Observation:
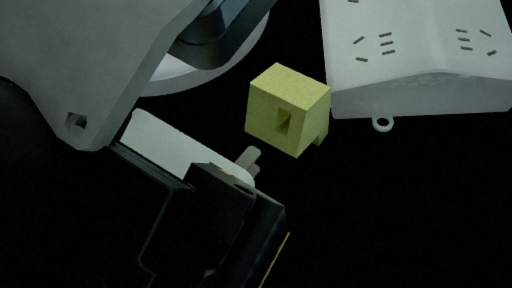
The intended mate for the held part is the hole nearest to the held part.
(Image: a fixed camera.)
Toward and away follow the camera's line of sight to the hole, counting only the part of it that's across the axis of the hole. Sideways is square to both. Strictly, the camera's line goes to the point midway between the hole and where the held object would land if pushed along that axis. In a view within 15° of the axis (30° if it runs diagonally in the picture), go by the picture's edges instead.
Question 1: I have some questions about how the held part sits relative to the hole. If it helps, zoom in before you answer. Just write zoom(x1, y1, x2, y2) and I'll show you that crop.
zoom(200, 80, 320, 200)
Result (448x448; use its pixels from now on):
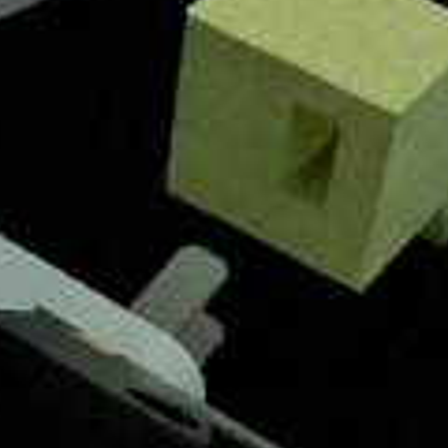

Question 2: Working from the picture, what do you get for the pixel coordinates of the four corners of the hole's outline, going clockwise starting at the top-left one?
[293, 99], [341, 123], [324, 212], [278, 188]

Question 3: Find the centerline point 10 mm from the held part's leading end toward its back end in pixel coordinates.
[160, 345]

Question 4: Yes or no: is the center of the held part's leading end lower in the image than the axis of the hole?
yes

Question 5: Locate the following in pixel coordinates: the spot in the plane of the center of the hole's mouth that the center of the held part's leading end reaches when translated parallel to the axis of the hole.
[338, 164]

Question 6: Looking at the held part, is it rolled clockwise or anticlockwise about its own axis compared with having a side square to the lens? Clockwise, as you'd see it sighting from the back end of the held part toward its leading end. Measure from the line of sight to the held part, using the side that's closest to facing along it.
anticlockwise

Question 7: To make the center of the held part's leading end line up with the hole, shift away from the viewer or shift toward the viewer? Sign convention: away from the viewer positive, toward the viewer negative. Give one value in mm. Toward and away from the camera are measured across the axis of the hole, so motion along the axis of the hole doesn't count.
2.9

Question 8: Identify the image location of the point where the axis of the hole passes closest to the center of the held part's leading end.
[178, 278]

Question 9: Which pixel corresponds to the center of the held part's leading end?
[208, 288]

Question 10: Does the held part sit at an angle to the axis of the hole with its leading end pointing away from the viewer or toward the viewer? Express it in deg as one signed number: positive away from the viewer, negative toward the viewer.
-10.5

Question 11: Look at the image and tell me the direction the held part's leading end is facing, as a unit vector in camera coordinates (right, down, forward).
[0.56, -0.65, 0.51]

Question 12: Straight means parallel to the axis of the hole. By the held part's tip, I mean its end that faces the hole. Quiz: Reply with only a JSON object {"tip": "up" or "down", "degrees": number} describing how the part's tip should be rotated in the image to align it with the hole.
{"tip": "down", "degrees": 5.4}

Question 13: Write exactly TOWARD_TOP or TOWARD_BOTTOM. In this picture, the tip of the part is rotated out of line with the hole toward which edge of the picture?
TOWARD_TOP

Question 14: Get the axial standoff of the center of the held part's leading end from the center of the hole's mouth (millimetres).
30.4

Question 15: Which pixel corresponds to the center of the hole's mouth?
[309, 156]

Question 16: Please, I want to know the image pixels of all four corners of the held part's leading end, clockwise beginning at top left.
[187, 240], [232, 265], [228, 334], [185, 309]

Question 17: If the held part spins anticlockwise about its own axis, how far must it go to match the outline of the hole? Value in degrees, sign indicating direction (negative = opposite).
2.6
